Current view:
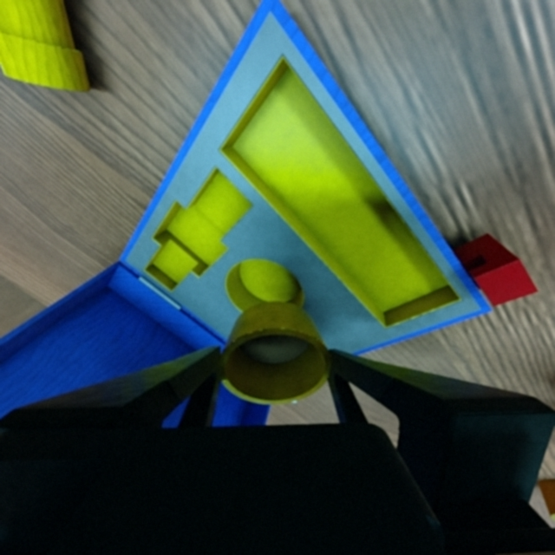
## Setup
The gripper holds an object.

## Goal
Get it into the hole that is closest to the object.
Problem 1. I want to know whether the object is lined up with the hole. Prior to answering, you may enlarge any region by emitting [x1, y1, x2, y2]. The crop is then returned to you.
[180, 200, 370, 390]
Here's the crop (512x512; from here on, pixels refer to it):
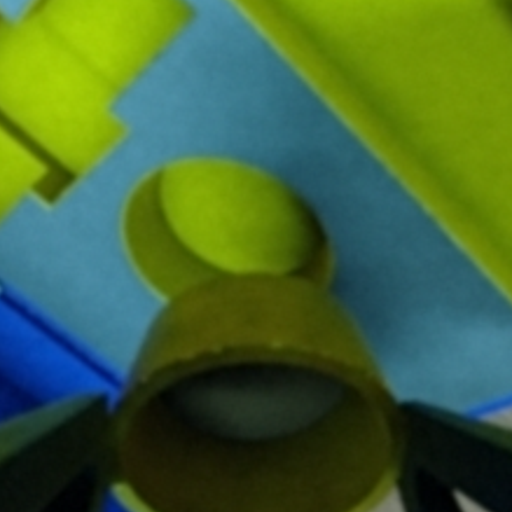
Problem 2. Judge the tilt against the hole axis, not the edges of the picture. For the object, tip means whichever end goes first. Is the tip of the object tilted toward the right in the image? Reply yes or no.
no
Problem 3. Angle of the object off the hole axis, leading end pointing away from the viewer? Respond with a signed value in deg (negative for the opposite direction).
+10.4
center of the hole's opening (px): (224, 254)
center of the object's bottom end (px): (252, 360)
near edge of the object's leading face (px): (284, 272)
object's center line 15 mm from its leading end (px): (254, 413)
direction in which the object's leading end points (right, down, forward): [-0.04, -0.50, 0.86]
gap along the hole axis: 30.9 mm
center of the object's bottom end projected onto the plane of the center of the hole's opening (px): (281, 270)
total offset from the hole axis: 15.9 mm
